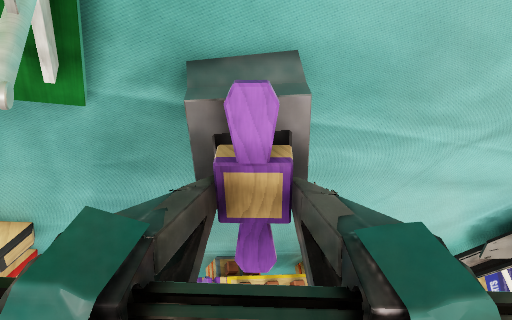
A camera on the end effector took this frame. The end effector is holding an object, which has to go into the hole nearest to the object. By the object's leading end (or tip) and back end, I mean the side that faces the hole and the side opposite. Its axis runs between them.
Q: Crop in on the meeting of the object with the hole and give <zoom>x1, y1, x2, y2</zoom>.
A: <zoom>180, 100, 320, 240</zoom>
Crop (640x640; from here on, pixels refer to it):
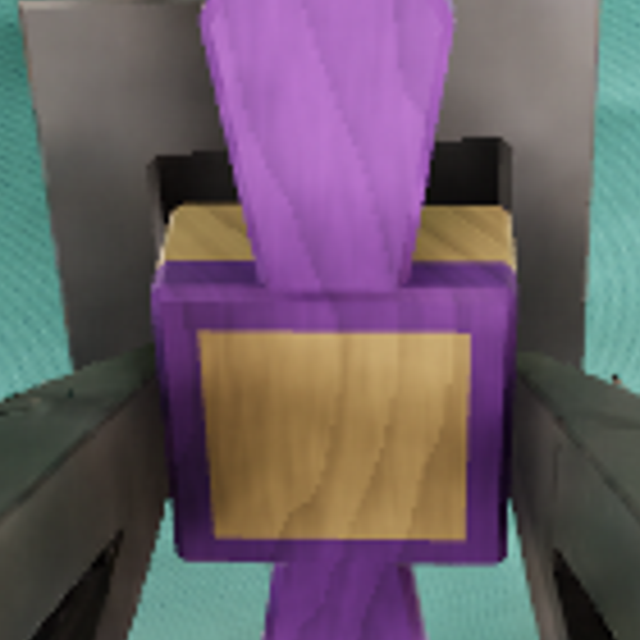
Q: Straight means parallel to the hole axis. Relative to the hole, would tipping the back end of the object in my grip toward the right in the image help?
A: Yes
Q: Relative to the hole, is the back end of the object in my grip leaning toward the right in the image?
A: No
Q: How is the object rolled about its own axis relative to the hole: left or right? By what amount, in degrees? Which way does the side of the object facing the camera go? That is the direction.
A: right, 1 deg
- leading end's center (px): x=343, y=339
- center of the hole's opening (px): x=336, y=300
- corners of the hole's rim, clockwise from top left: x=145, y=155, x=512, y=136, x=507, y=430, x=177, y=448
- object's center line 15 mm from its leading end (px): x=337, y=434
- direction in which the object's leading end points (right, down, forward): [0.04, -0.54, 0.84]
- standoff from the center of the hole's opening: 6.9 mm
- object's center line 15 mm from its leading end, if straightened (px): x=350, y=432
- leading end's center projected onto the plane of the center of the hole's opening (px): x=340, y=300
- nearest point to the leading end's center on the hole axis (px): x=339, y=339
